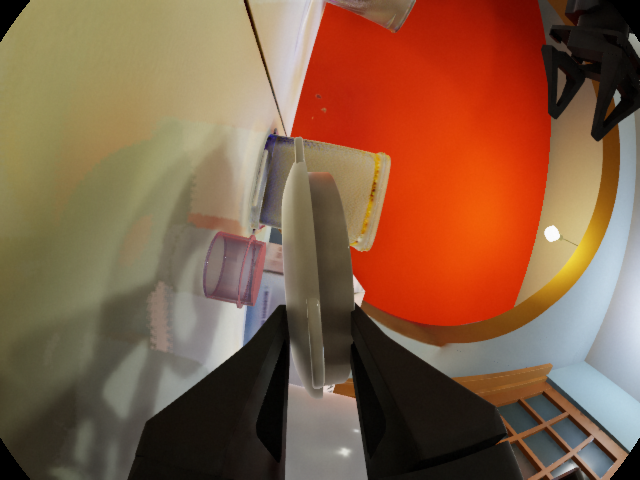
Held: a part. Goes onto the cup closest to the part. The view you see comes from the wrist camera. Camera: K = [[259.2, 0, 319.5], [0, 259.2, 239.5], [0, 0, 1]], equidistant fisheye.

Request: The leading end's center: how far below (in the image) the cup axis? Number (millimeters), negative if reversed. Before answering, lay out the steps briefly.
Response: Leading end at (288, 280), cup at (259, 274)
Gap along the axis ≈ 18.0 mm
Pushed straight on, it lands at (258, 275)
Its miss has a component of 0.8 px toward the bottom of the picture
Scale that way ≈ 1.65 px/mm
Offset = 0.8 / 1.65 = 0.5 mm
So: 0.5
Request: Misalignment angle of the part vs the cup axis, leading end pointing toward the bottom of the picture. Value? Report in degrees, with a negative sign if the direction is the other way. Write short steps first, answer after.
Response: Leading end at (288, 280)
20 mm back along its center line: (321, 278)
If it were straight, that would be at (321, 286)
The difference has a component of 8.1 px toward the top of the picture
At about 1.65 px/mm, that's 8.1 / 1.65 = 4.9 mm
Its back end leans asin(4.9 / 20) = 14° that way, so its leading end points toward the bottom of the picture
So: 14
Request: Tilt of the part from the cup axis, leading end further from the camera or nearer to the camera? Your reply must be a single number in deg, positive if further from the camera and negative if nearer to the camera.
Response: 3
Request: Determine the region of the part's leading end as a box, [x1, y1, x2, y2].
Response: [280, 188, 295, 373]
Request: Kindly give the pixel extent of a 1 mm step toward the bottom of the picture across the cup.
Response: 1.6
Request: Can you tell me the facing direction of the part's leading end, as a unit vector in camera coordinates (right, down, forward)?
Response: [-0.99, 0.06, -0.09]
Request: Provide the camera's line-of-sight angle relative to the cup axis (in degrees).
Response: 85 degrees
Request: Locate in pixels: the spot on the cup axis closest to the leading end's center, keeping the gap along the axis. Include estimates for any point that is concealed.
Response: (288, 280)
